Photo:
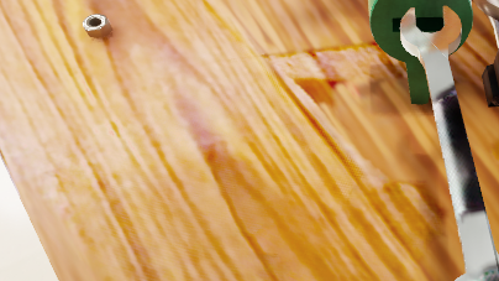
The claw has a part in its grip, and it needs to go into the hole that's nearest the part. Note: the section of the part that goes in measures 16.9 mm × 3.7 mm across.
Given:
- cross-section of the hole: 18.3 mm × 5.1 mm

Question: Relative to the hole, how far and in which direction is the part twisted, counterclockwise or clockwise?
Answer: It's twisted 3° counterclockwise.
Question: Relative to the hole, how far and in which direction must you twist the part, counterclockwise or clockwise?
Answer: Twist it 3° clockwise.
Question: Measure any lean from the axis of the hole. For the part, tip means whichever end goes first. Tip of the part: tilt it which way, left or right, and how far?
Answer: 3° to the right
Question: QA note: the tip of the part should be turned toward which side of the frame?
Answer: Right
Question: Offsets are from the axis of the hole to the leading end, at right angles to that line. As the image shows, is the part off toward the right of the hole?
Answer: Yes
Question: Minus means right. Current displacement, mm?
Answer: -2 mm
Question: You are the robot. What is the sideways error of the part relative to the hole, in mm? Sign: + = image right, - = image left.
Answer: +2 mm
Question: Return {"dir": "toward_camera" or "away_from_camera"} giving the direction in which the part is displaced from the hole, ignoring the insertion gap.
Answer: {"dir": "toward_camera"}
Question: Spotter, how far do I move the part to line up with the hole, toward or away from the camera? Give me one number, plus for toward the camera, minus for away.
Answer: -11 mm
